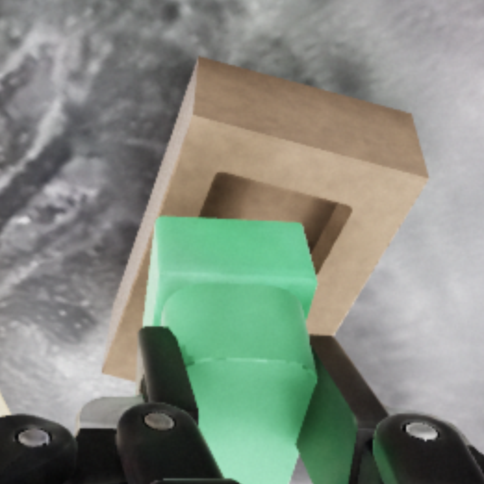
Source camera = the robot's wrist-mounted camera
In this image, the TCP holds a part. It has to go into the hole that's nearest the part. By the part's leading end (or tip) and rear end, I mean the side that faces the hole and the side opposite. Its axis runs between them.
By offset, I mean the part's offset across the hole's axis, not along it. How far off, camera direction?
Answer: 3 mm too close to the camera.
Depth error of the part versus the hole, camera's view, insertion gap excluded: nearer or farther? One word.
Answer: nearer
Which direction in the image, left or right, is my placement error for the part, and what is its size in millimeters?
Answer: Left, 7 mm
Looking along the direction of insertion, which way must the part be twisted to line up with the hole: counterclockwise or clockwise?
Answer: clockwise
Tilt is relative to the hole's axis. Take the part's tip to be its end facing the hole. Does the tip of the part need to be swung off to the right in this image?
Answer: Yes.
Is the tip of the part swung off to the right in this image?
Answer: No.
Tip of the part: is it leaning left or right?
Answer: Left.
